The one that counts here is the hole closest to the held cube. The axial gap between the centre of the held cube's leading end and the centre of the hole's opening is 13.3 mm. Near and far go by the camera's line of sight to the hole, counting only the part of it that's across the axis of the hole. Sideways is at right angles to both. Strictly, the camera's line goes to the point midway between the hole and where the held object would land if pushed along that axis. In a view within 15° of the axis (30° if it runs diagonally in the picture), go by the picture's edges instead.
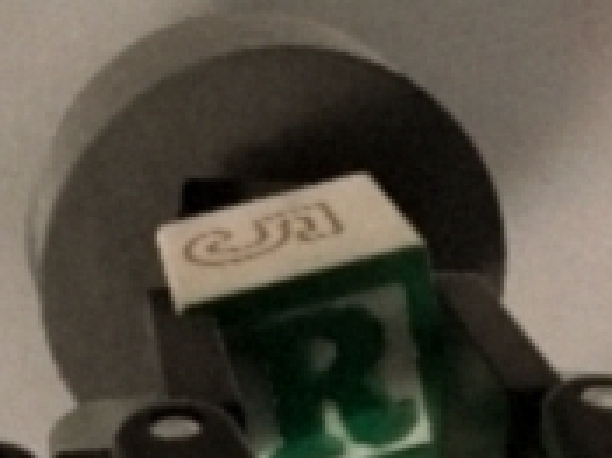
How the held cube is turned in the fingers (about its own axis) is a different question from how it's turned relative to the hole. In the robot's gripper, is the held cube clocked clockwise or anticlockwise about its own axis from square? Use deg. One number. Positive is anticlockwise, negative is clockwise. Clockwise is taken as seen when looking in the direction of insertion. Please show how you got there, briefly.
Across its leading end, its midline runs from x=179, y=325 to x=388, y=269
Square in the fingers, that would run from x=175, y=303 to x=390, y=291
So it's rolled about 13° anticlockwise
Answer: 13

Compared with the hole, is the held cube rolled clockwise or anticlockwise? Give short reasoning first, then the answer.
Across its leading end, its midline runs from x=179, y=325 to x=388, y=269
Matched to the hole, that would run from x=176, y=293 to x=389, y=300
So it's rolled about 18° anticlockwise
Answer: Anticlockwise

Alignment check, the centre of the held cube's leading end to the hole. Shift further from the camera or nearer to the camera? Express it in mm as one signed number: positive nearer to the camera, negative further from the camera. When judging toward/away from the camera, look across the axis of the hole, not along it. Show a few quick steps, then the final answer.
Leading end at x=284, y=297, hole at x=279, y=283
Gap along the axis ≈ 13.3 mm
Pushed straight in, it lands at x=268, y=265
Its miss has a component of 21.3 px nearer to the camera
Scale that way ≈ 6.22 px/mm
Offset = 21.3 / 6.22 = 3.4 mm
Answer: -3.4

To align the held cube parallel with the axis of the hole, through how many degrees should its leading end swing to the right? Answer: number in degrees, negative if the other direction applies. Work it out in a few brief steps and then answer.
Leading end at x=284, y=297
30 mm back along its center line: x=324, y=385
If it were straight, that would be at x=329, y=384
The difference has a component of 5.1 px to the left
At about 8.4 px/mm, that's 5.1 / 8.4 = 0.6 mm
Its rear end leans asin(0.6 / 30) = 1° that way, so its leading end points to the right
Answer: -1
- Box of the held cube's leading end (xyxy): [152, 169, 407, 418]
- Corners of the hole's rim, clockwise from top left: x=181, y=177, x=395, y=186, x=370, y=382, x=166, y=378
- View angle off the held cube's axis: 23 degrees
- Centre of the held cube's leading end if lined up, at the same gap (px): x=296, y=316
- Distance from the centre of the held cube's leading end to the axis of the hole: 3.4 mm
